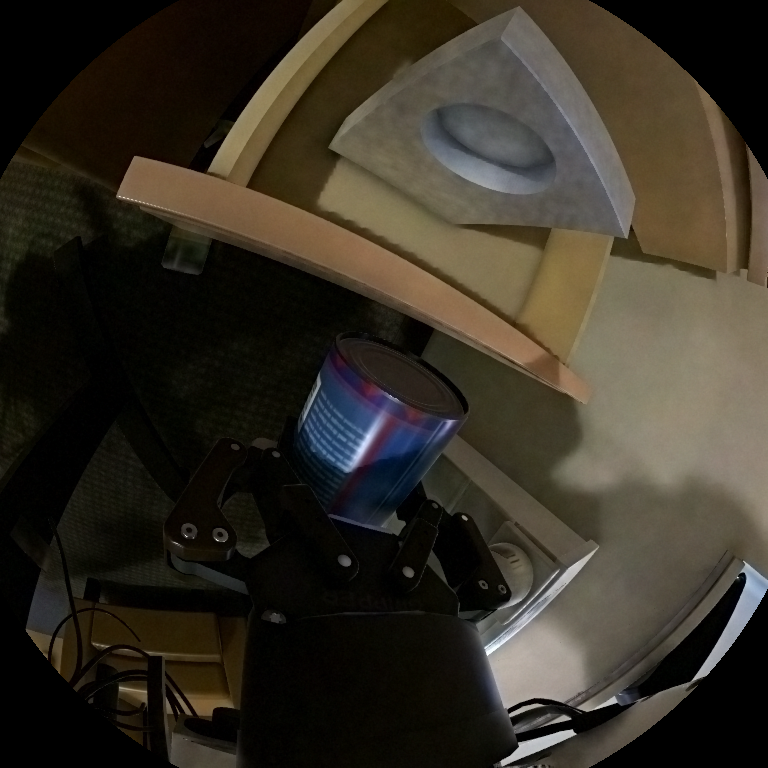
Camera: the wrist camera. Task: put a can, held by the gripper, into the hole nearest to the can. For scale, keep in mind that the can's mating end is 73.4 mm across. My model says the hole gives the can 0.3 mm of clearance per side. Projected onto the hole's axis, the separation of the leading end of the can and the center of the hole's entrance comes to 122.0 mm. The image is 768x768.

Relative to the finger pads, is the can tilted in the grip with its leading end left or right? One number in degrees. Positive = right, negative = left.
-1

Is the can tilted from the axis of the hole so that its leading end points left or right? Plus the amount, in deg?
right, 6°

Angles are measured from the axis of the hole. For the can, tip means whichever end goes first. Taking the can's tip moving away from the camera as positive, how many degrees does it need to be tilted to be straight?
9°

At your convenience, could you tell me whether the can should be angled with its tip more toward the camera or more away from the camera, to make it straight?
Away

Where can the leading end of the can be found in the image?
(406, 369)

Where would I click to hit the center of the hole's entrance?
(487, 153)

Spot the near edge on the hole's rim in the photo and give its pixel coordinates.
(503, 111)

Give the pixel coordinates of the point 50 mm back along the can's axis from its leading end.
(361, 445)

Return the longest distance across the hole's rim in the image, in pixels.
144 px

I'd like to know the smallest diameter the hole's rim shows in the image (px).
76 px

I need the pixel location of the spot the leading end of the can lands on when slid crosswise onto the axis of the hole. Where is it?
(394, 364)

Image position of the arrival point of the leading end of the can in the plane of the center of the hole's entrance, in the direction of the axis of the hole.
(497, 159)

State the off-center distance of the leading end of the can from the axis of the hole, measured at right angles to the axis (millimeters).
6.6 mm
